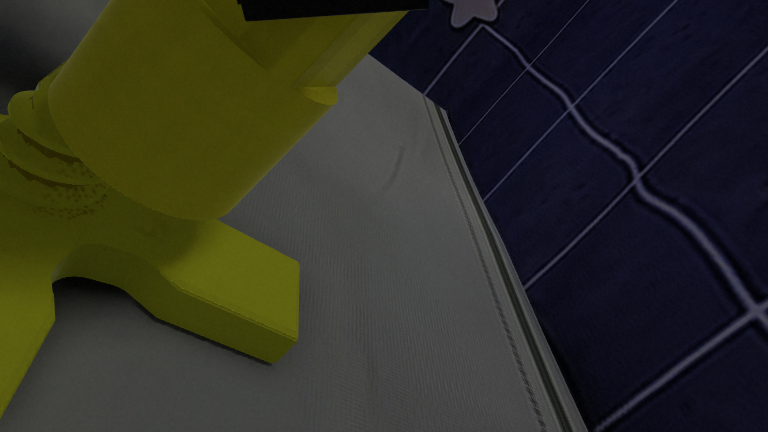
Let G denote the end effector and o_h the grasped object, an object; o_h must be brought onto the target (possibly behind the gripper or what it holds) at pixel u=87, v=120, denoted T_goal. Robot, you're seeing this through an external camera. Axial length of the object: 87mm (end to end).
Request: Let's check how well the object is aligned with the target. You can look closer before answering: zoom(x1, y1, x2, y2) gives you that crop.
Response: zoom(0, 0, 390, 390)
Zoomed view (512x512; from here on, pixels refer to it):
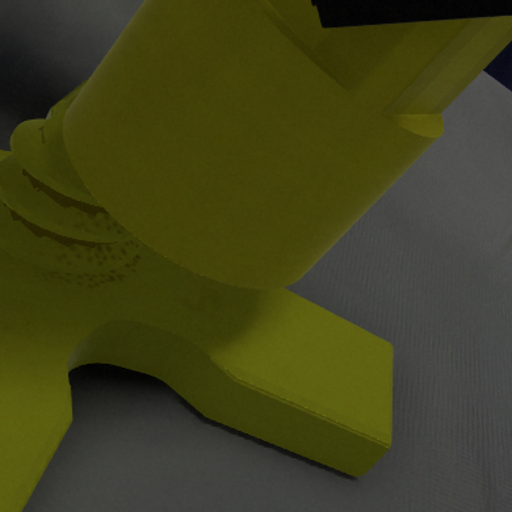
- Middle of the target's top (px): (114, 157)
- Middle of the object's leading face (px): (202, 190)
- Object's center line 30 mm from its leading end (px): (319, 52)
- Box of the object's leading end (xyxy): [60, 93, 310, 290]
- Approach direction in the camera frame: [-0.64, 0.68, 0.37]
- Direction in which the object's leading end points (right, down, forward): [-0.71, 0.62, 0.32]
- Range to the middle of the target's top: 11.8 cm
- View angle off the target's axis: 58°
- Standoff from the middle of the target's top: 2 mm
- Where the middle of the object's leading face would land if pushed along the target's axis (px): (195, 201)
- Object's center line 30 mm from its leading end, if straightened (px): (300, 37)
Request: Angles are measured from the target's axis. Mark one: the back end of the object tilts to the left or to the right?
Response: right
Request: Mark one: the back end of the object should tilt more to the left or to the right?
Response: left
